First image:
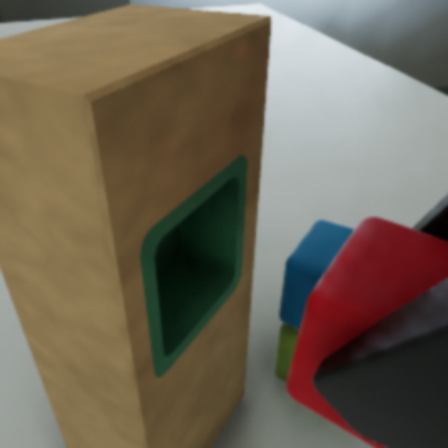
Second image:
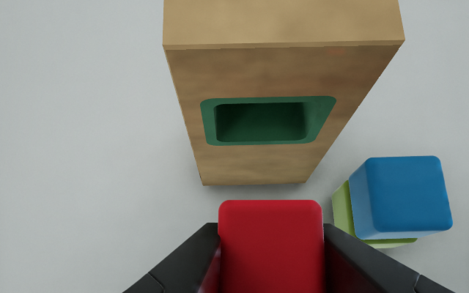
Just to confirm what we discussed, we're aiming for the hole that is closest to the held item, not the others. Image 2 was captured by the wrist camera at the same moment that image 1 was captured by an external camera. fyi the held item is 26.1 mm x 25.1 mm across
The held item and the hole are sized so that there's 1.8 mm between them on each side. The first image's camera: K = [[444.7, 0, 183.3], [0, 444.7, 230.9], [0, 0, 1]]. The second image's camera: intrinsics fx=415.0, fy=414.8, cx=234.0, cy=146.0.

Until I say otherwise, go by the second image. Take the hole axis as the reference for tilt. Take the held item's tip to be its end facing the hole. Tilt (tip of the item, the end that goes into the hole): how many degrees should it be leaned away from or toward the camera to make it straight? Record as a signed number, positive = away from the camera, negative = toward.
3°
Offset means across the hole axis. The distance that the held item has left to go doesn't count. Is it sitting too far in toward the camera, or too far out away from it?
Too far in toward the camera
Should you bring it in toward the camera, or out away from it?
Out away from it
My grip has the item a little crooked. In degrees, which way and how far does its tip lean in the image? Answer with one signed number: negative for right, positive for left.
-2°
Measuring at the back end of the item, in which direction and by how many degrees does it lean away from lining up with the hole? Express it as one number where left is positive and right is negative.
+2°
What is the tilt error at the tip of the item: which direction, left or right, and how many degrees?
Right, 2°
